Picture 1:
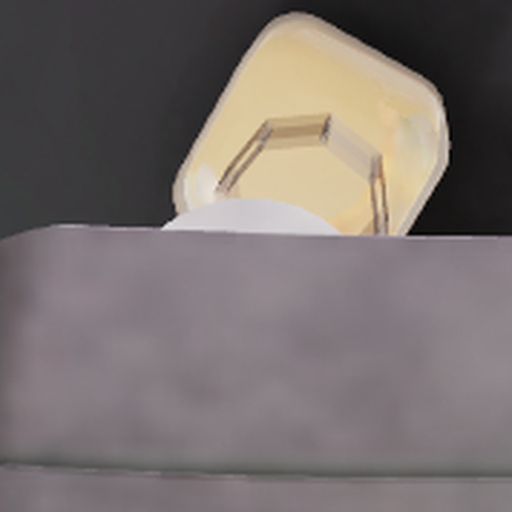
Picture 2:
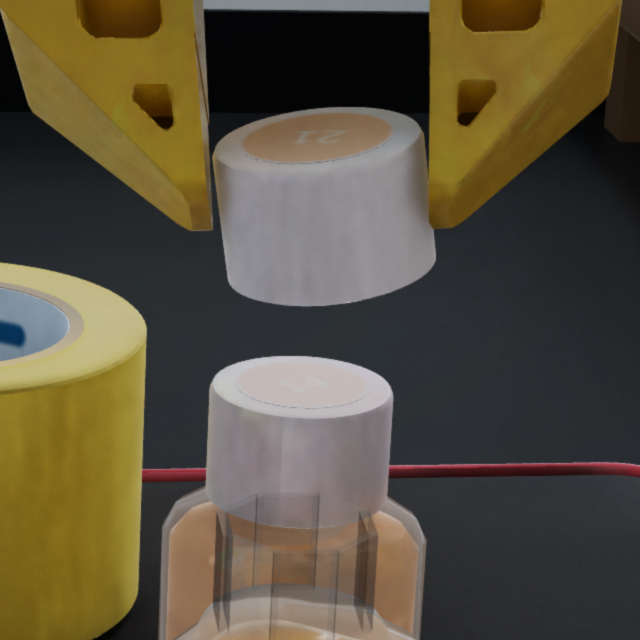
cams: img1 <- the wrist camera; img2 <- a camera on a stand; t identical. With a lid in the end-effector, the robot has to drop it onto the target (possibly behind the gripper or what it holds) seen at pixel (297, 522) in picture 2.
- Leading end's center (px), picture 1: (247, 327)
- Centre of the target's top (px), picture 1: (299, 218)
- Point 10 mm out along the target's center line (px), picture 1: (294, 239)
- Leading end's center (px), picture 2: (332, 268)
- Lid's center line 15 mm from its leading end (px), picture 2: (320, 164)
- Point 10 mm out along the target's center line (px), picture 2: (300, 455)
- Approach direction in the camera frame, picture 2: [-0.06, 0.94, 0.34]
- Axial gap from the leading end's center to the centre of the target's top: 36.4 mm
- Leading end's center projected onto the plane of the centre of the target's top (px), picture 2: (318, 516)
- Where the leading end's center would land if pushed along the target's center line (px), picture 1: (276, 236)
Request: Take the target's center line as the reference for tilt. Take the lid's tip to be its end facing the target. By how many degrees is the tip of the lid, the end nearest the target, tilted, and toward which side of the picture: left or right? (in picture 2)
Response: 9° to the right
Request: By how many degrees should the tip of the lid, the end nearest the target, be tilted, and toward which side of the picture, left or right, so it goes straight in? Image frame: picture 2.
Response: 9° to the left
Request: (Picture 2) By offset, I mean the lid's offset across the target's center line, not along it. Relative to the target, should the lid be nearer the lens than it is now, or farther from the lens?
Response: Nearer
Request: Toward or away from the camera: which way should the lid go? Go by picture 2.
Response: Toward the camera
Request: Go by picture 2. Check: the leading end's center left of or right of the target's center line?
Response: Right
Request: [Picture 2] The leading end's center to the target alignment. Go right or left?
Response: Left
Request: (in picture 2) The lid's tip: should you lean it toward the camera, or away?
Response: toward
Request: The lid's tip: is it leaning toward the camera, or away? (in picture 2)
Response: away
